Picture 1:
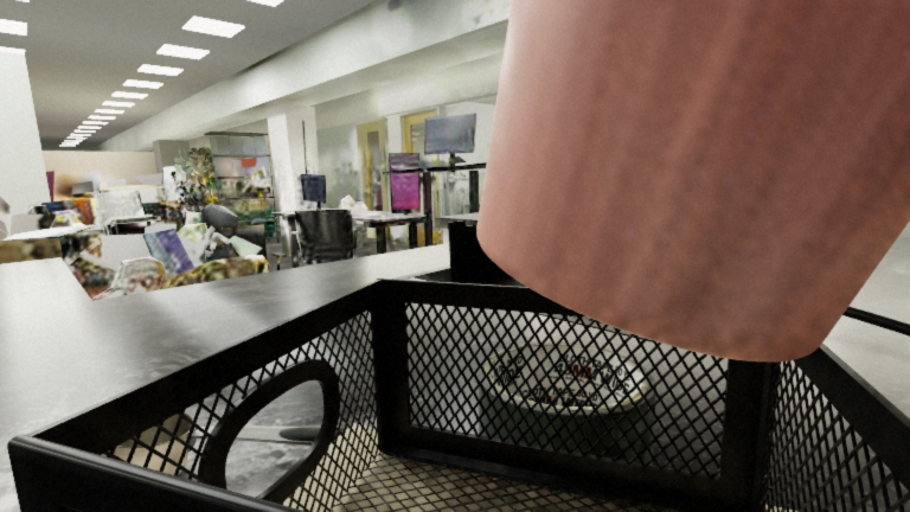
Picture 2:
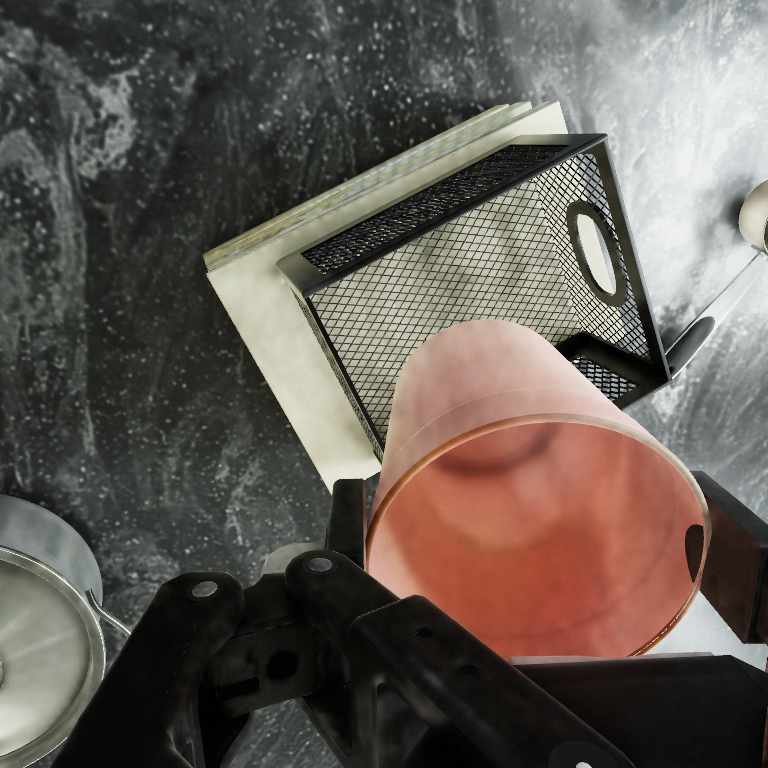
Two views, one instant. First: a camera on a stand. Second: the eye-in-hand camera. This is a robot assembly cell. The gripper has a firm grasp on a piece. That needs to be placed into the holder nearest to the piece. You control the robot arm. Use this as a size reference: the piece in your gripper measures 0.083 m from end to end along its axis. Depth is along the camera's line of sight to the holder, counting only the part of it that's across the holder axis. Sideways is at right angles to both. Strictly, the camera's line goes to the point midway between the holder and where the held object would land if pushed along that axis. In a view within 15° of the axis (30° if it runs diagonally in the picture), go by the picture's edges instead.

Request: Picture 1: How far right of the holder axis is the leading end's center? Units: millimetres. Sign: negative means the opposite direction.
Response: 20
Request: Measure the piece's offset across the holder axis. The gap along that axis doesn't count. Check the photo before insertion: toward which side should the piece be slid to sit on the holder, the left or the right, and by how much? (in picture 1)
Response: The left, 20 mm
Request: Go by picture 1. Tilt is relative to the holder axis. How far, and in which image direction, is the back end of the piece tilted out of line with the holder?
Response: 16.1° to the right
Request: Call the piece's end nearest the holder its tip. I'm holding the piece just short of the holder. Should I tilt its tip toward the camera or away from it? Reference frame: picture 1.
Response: Toward the camera.
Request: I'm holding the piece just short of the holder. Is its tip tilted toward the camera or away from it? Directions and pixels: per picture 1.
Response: Away from the camera.
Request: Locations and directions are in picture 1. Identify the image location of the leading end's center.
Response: (625, 282)
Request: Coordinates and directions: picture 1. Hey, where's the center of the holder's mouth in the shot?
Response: (510, 351)
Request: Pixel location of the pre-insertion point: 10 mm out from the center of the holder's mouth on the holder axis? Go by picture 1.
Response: (510, 299)
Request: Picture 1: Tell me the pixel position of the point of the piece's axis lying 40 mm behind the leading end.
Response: (712, 47)
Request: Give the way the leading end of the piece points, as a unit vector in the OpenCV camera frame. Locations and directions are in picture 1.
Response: [-0.23, 0.93, 0.29]
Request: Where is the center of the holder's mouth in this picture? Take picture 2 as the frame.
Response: (508, 343)
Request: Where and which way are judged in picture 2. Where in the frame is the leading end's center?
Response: (480, 399)
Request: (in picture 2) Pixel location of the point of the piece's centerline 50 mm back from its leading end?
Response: (509, 485)
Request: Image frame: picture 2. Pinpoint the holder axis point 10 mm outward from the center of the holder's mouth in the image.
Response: (521, 351)
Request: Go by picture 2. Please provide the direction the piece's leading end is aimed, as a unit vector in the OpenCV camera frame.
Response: [-0.02, -0.42, 0.91]
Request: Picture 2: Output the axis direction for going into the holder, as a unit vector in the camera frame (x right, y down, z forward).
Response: [-0.28, -0.32, 0.90]
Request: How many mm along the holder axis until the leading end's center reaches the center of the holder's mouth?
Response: 13 mm
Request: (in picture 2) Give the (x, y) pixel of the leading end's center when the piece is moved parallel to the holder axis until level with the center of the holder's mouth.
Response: (465, 386)
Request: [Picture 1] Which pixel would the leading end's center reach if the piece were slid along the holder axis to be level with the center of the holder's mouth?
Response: (622, 350)
